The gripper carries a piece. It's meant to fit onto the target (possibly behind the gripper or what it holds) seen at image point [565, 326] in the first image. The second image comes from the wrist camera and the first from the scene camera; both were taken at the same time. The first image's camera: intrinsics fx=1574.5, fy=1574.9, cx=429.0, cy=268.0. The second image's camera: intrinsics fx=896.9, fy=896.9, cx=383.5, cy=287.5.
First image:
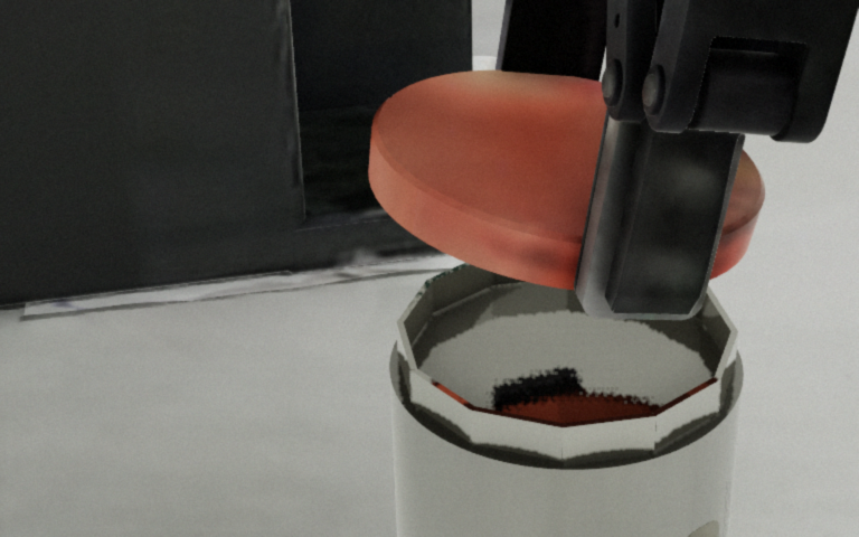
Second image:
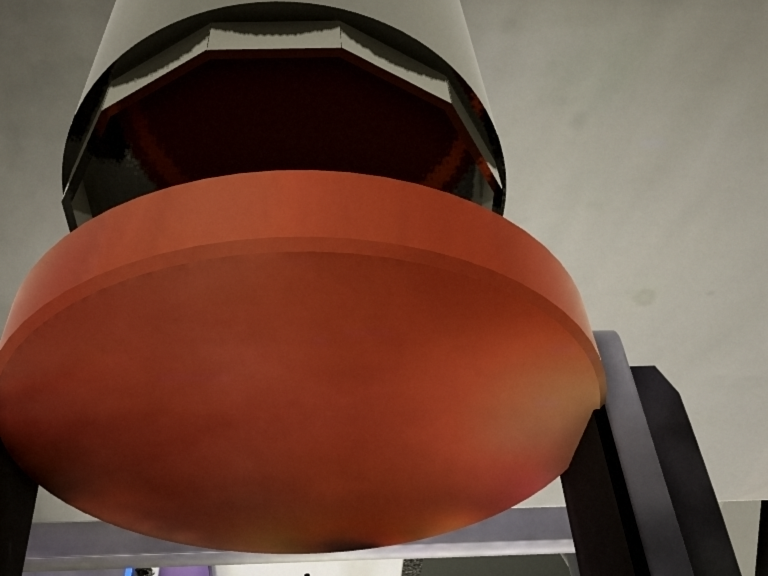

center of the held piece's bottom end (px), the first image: (559, 194)
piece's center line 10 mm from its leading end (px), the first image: (569, 148)
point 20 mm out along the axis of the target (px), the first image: (567, 241)
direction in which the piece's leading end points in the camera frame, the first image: [-0.14, 0.87, 0.48]
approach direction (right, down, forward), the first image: [0.03, 0.86, 0.50]
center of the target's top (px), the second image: (288, 242)
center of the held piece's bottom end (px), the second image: (305, 372)
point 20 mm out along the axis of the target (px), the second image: (286, 331)
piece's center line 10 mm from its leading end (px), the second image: (305, 437)
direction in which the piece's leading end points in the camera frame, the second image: [-0.05, -0.79, 0.62]
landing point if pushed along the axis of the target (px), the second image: (306, 236)
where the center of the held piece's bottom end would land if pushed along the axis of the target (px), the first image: (557, 319)
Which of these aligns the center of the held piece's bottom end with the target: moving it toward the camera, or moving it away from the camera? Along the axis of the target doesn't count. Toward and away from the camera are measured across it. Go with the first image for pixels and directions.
toward
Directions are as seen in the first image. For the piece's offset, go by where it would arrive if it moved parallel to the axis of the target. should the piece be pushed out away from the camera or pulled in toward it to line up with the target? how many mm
pulled in toward the camera, 3 mm
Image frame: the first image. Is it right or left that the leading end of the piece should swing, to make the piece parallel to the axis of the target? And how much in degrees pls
right, 9°
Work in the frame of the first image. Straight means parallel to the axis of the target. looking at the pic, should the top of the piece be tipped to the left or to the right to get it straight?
left
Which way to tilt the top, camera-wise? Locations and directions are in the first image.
Toward the camera.
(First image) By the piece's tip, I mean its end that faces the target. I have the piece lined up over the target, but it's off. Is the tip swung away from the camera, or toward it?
Toward the camera.
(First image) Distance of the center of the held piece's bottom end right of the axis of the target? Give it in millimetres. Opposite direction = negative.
-2
